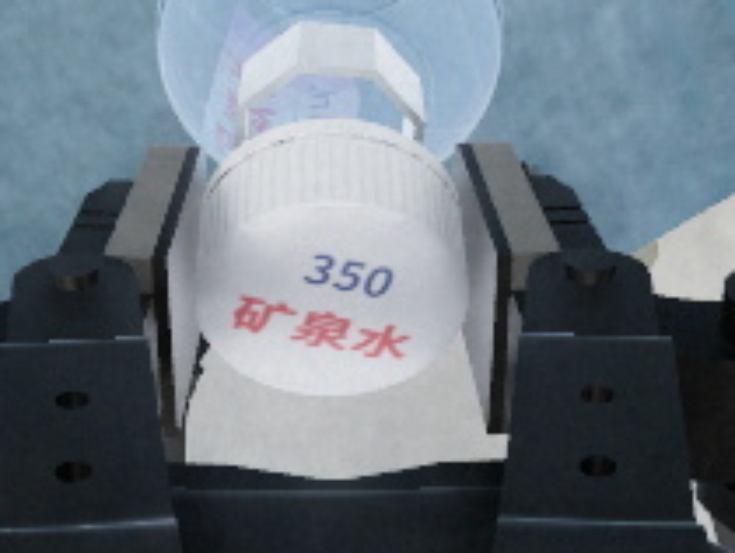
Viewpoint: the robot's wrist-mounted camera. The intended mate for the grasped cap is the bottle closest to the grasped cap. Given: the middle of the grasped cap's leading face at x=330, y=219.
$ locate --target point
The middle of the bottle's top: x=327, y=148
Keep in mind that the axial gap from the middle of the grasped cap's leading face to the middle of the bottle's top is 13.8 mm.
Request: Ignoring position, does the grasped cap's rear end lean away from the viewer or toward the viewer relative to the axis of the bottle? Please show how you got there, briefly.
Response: If it were straight, the grasped cap would be seen about 34° from end-on
It's seen about 41° from end-on
Its rear end leans 41 - 34 = 7° away from the viewer, so its leading end points toward the viewer
Final answer: away
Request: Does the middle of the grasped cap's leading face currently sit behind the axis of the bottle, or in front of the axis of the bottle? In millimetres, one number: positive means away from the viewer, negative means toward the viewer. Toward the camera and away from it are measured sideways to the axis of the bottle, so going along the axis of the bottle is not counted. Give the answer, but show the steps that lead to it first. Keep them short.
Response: Leading end at x=330, y=219, bottle at x=327, y=148
Gap along the axis ≈ 13.8 mm
Pushed straight on, it lands at x=331, y=163
Its miss has a component of 14.3 px away from the viewer
Scale that way ≈ 6.18 px/mm
Offset = 14.3 / 6.18 = 2.3 mm
Final answer: 2.3
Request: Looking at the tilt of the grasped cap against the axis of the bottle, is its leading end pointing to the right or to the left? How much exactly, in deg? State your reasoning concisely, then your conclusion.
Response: Leading end at x=330, y=219
10 mm back along its center line: x=331, y=272
If it were straight, that would be at x=329, y=265
The difference has a component of 1.7 px to the right
At about 8.3 px/mm, that's 1.7 / 8.3 = 0.2 mm
Its rear end leans asin(0.2 / 10) = 1° that way, so its leading end points to the left
Final answer: left, 1°
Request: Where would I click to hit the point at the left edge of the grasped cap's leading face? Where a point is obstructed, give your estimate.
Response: x=201, y=217
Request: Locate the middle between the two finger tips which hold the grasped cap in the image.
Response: x=330, y=232
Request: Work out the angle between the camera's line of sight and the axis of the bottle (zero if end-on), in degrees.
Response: 31°
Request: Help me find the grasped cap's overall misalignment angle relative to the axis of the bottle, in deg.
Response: 7°
